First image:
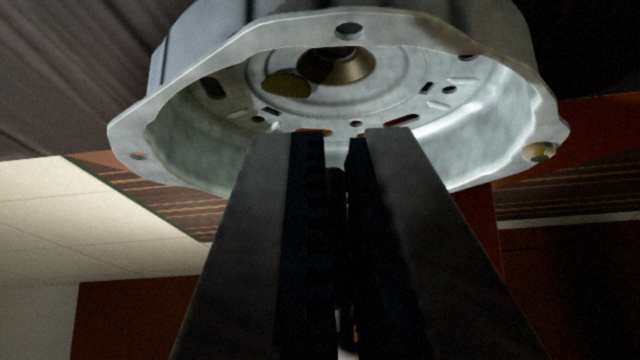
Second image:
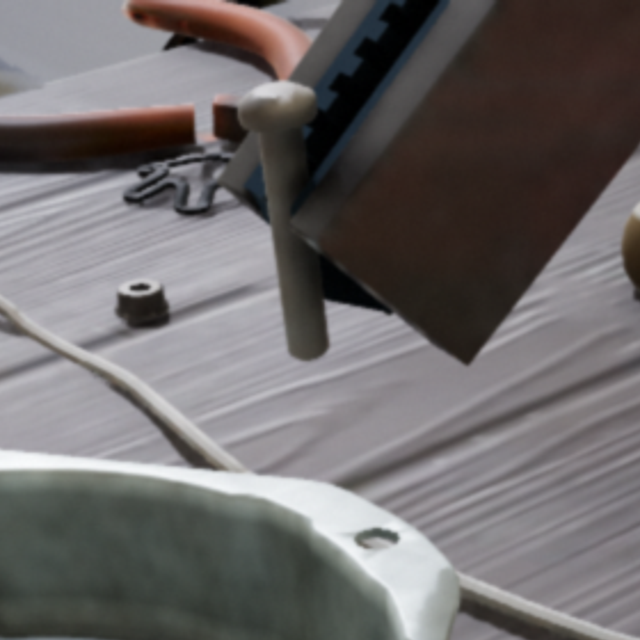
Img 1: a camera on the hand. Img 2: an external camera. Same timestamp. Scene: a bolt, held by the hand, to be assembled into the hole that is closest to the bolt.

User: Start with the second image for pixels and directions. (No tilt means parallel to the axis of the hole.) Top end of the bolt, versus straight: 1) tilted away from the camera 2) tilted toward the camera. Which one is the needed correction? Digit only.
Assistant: 1
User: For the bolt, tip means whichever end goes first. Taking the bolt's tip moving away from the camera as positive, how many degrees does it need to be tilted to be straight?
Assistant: -4°
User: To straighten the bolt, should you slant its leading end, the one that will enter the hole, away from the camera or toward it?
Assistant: toward
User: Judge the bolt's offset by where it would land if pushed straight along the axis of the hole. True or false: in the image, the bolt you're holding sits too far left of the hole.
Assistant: True
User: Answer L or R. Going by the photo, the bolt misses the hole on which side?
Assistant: L
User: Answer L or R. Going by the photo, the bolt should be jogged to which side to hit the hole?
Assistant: R
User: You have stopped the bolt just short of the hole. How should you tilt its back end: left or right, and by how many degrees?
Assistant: Right, 4°
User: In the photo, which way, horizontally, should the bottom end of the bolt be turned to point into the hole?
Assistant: Left
